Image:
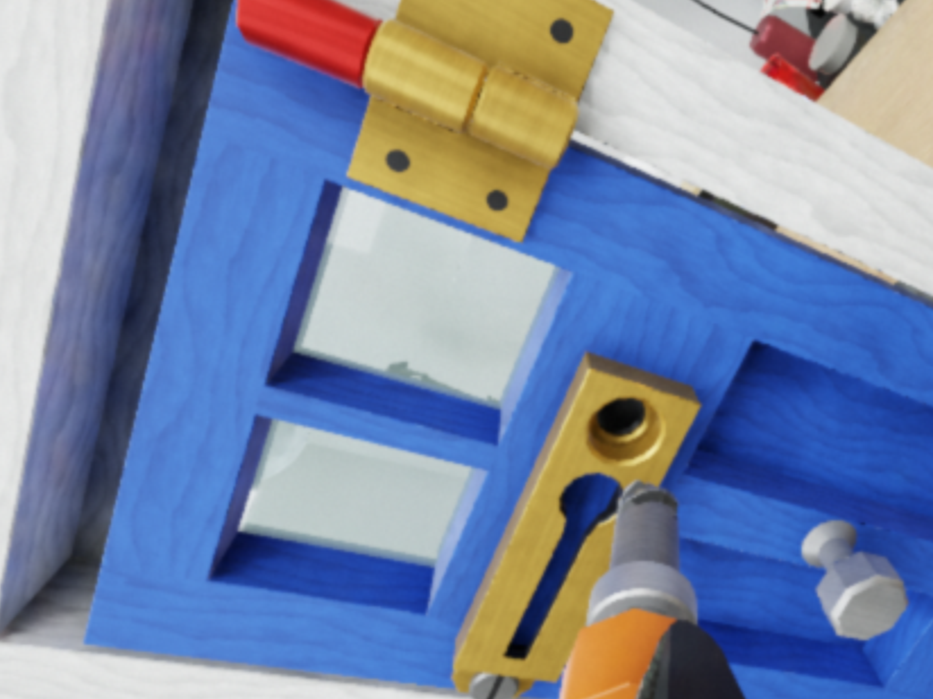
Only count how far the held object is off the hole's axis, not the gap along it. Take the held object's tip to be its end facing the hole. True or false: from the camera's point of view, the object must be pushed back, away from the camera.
True
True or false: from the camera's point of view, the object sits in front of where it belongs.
True
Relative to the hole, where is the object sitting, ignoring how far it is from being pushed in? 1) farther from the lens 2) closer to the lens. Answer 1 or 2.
2
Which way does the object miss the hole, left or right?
right
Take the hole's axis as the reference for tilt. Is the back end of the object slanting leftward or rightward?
It slants leftward.
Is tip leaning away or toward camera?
away
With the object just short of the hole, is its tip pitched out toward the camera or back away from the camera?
Back away from the camera
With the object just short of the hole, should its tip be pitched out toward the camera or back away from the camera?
Out toward the camera
